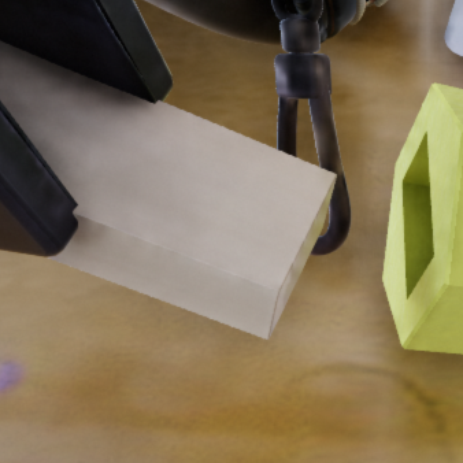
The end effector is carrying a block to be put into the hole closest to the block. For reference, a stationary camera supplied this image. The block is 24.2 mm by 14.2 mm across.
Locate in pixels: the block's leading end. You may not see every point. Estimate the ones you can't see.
[303, 256]

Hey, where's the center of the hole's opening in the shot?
[416, 215]

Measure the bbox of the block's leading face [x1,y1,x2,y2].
[268, 173, 337, 341]

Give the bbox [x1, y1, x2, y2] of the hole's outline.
[401, 129, 434, 301]

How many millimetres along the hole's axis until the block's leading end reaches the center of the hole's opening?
19 mm

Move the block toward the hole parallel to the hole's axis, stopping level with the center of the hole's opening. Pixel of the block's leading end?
[419, 271]

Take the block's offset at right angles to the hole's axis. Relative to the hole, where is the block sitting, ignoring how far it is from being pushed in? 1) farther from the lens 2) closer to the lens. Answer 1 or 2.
2

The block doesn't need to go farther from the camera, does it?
Yes, it does.

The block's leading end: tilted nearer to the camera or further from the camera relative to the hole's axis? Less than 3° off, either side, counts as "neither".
nearer

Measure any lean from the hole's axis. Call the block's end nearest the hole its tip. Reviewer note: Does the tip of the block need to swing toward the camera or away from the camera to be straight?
The tip needs to swing 14° away from the camera.

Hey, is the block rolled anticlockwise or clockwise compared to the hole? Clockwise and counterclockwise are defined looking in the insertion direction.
anticlockwise

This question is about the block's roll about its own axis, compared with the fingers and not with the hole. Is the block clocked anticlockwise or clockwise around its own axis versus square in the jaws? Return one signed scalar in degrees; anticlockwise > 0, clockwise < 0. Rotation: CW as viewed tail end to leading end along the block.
4

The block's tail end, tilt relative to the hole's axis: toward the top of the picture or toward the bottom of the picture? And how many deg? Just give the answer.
14° up
